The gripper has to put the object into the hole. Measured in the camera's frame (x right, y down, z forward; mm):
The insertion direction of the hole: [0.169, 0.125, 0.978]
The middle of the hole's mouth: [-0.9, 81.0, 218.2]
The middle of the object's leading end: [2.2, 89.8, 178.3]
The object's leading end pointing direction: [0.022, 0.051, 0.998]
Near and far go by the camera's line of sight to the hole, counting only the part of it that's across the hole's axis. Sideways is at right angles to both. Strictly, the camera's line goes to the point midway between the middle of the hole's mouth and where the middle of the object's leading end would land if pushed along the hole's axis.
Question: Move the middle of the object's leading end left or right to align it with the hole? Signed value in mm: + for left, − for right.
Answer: 15.1
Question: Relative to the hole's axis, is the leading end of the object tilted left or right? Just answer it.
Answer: Left
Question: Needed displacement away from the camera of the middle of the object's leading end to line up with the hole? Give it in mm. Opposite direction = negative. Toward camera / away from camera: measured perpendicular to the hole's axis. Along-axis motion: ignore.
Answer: -7.1
